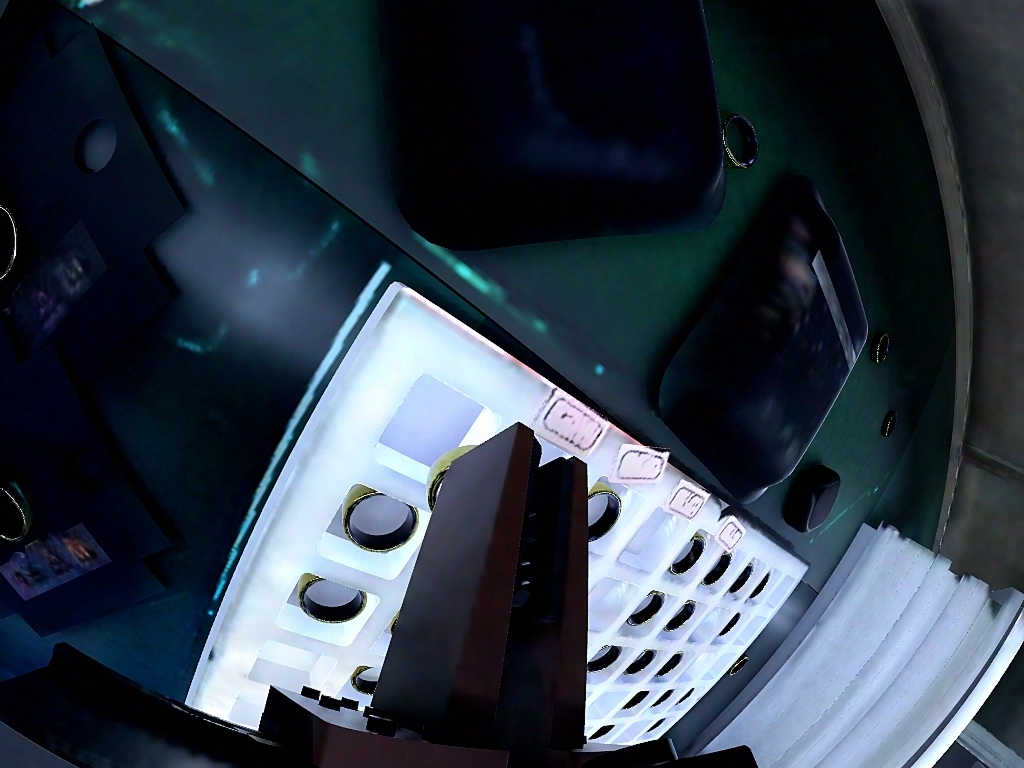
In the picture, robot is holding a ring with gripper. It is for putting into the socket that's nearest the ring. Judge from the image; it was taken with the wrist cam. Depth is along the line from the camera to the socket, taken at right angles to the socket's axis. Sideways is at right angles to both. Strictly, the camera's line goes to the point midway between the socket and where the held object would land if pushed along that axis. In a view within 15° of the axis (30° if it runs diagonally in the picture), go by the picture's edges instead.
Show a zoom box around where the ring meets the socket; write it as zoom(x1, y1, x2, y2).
zoom(300, 320, 610, 630)
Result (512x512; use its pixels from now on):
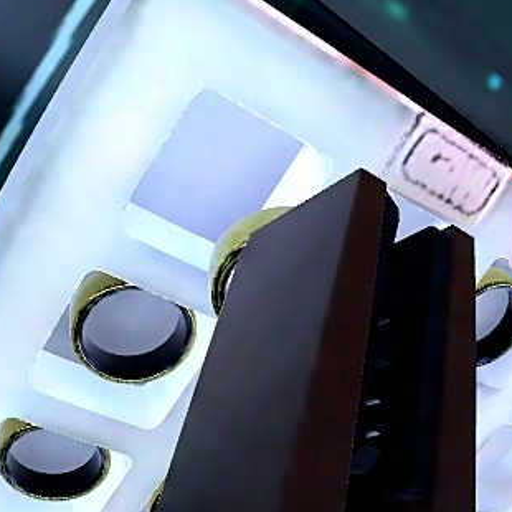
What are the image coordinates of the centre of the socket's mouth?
(227, 193)
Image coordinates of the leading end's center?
(280, 266)
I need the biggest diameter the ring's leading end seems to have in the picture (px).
145
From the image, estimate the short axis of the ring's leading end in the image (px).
115
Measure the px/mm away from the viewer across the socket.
5.4
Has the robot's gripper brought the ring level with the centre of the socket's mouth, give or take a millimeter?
No
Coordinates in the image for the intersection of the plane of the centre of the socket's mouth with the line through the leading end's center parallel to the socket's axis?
(264, 240)
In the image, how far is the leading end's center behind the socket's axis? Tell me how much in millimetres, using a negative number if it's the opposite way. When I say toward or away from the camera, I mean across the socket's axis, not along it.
11
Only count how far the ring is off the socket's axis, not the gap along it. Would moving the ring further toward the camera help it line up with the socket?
Yes
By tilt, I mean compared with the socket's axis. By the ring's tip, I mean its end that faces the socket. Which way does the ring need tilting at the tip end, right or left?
Left
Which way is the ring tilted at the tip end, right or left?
Right
